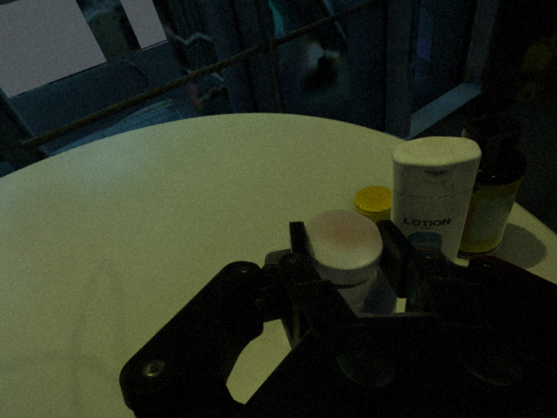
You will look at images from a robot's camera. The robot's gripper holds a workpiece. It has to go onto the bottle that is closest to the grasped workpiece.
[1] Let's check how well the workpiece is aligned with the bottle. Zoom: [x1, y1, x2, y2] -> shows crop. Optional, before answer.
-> [280, 190, 400, 310]
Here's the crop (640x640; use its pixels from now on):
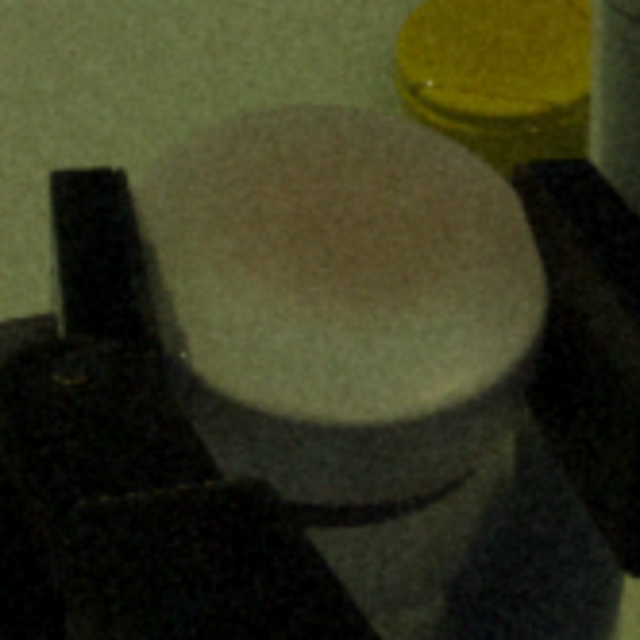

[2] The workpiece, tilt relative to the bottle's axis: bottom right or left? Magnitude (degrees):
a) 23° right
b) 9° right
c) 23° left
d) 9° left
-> d

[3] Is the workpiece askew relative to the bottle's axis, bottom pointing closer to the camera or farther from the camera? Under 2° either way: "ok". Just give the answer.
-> ok

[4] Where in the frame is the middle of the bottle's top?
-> (329, 379)

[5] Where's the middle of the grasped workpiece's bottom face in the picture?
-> (320, 333)

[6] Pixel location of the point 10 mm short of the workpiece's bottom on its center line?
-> (329, 262)

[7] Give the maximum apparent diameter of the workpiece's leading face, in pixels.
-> 424 px

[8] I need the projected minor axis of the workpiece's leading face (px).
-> 319 px

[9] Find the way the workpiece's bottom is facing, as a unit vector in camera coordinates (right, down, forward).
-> [0.04, 0.74, 0.68]

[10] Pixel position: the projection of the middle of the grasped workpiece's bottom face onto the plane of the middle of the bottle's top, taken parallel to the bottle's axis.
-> (325, 378)

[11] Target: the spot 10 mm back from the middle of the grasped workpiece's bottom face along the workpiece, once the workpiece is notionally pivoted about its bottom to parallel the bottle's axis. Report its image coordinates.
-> (311, 261)
